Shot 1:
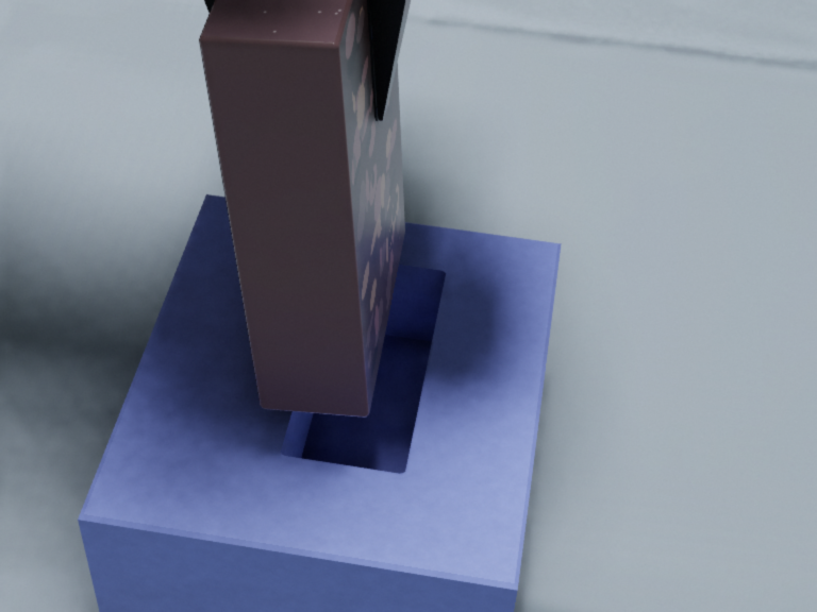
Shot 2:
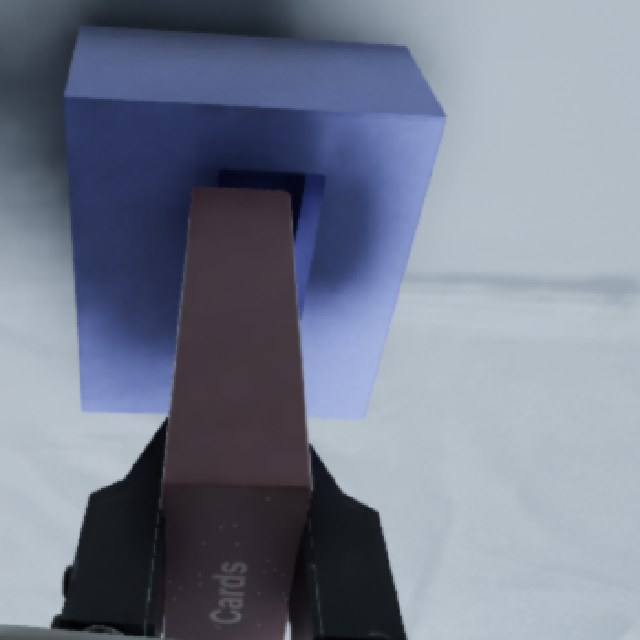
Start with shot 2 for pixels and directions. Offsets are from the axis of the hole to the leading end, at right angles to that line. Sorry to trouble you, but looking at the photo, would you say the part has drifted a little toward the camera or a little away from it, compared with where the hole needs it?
toward
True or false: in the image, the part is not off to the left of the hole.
False
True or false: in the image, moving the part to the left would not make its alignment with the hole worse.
False
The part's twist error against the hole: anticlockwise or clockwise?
The twist error is anticlockwise.
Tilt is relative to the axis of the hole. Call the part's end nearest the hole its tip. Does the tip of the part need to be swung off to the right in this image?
No.
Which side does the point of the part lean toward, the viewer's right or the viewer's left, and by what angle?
The viewer's right, 4°
